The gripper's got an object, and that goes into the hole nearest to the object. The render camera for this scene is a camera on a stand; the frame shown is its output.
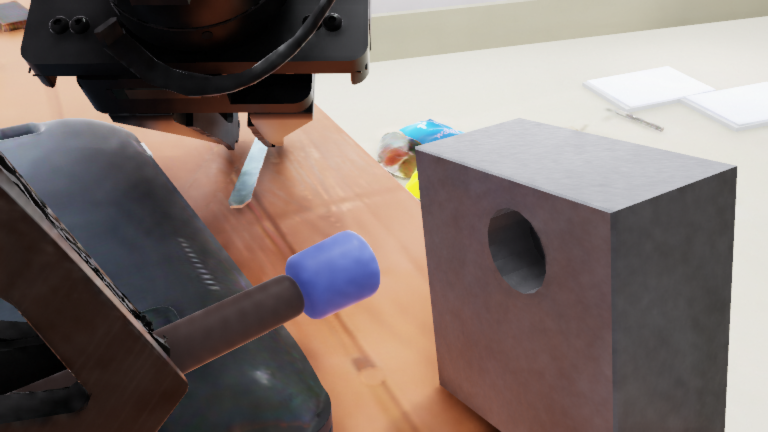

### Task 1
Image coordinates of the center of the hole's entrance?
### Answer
[515, 251]

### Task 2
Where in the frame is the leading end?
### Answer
[367, 258]

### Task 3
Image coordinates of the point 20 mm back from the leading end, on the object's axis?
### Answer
[270, 304]

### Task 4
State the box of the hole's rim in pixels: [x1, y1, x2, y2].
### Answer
[487, 207, 545, 293]

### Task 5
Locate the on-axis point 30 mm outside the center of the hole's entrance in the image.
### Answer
[384, 300]

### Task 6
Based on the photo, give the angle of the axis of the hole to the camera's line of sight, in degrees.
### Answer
56

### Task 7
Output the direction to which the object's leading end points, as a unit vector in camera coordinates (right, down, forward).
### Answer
[0.84, -0.38, 0.39]

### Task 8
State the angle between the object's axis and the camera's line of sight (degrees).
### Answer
70

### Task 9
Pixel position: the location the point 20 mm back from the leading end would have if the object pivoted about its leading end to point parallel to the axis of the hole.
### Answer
[267, 292]

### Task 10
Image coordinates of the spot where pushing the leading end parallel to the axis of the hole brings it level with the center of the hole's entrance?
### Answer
[492, 215]

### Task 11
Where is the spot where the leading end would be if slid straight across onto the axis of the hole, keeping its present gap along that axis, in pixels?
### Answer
[389, 298]

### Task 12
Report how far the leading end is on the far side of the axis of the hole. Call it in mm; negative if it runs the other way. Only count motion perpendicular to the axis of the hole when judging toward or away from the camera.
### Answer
3.3

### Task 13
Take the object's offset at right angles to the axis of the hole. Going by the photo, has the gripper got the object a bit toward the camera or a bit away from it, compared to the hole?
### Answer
A bit away from the camera, 3.3 mm.

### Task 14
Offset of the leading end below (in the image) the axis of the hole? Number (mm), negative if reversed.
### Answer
-8.1

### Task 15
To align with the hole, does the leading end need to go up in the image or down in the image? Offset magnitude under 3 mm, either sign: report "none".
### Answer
Down

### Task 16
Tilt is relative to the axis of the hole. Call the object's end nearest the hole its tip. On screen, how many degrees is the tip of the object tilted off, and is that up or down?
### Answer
6°, up

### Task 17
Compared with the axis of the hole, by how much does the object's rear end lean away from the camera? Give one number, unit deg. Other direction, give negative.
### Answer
4

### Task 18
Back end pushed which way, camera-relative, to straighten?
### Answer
Toward the camera.

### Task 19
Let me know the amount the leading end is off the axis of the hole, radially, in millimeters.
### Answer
8.8
